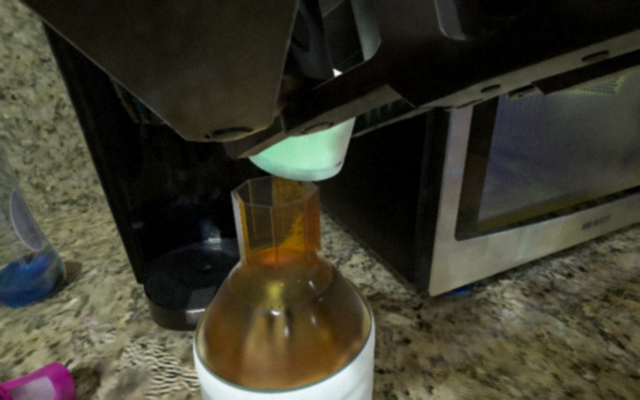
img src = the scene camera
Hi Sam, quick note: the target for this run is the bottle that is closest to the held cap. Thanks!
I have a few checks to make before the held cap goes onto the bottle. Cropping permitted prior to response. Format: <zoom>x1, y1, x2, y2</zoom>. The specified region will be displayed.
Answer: <zoom>170, 70, 390, 290</zoom>
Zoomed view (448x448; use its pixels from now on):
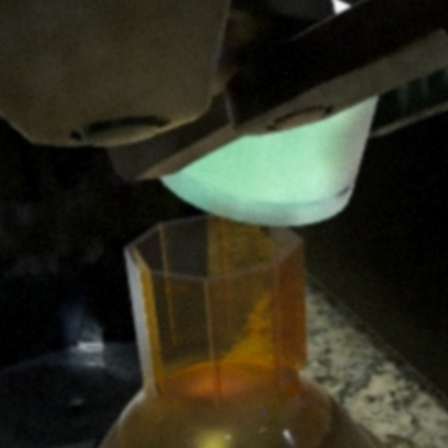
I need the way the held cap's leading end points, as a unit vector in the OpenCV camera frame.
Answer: [-0.22, 0.79, 0.56]
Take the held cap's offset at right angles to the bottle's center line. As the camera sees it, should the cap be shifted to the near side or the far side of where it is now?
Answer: the near side
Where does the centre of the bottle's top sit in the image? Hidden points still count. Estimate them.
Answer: (214, 243)
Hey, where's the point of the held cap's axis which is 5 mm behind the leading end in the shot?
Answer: (260, 140)
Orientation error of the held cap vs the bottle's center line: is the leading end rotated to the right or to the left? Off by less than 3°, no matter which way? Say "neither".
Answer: Left
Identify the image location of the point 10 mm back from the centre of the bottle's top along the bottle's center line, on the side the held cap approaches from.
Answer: (209, 179)
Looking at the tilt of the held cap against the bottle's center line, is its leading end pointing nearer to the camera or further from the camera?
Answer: Further
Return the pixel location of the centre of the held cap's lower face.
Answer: (254, 169)
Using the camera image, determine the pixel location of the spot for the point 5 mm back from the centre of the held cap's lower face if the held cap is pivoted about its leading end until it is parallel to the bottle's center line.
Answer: (253, 138)
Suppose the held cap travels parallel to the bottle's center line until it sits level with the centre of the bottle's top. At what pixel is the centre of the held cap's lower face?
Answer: (257, 225)
